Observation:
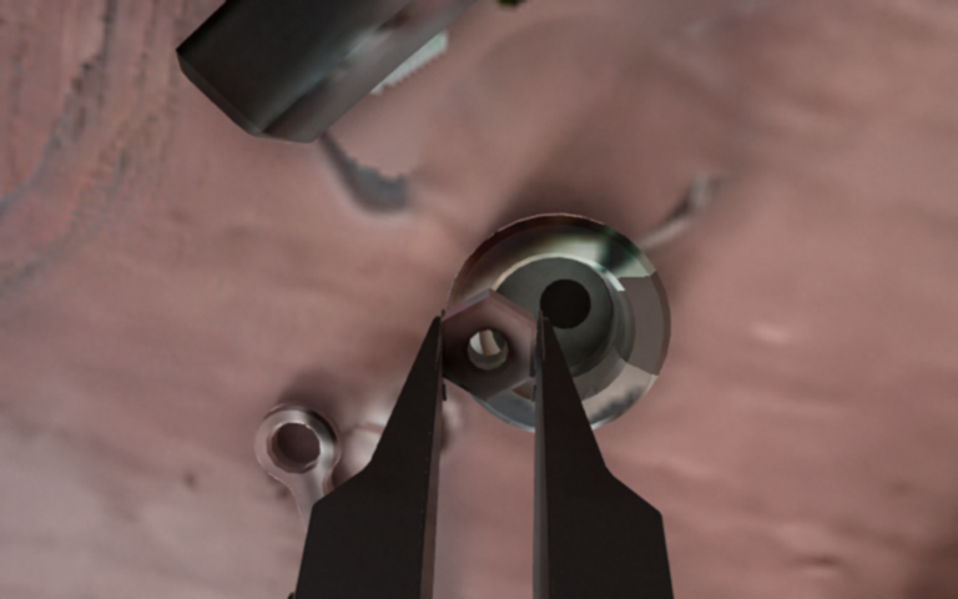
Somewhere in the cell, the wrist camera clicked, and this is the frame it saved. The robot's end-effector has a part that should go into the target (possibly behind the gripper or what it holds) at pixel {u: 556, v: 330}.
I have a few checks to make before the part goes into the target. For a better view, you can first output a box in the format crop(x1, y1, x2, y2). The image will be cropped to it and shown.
crop(250, 100, 710, 560)
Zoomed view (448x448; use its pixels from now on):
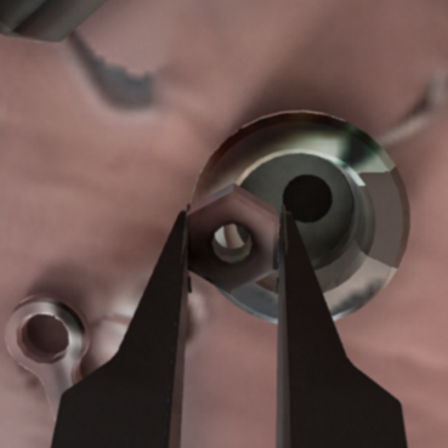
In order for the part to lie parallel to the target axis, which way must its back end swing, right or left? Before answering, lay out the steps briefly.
Leading end at [232, 230]
10 mm back along its center line: [232, 244]
If it were straight, that would be at [226, 245]
The difference has a component of 5.5 px right
At about 6.71 px/mm, that's 5.5 / 6.71 = 0.8 mm
Its back end leans asin(0.8 / 10) = 5° that way, so its leading end points left
So: left
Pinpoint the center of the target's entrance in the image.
[298, 224]
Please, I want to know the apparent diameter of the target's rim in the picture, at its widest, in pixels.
149 px
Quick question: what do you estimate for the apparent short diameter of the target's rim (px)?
143 px
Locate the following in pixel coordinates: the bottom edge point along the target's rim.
[297, 295]
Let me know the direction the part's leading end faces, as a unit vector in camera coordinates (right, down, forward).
[0.02, -0.16, 0.99]
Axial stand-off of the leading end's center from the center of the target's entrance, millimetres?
Can't tell exactly from nearly end-on: roughly 0 to 7 mm. A side view would help.
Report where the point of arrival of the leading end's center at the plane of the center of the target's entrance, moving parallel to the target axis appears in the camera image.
[234, 223]
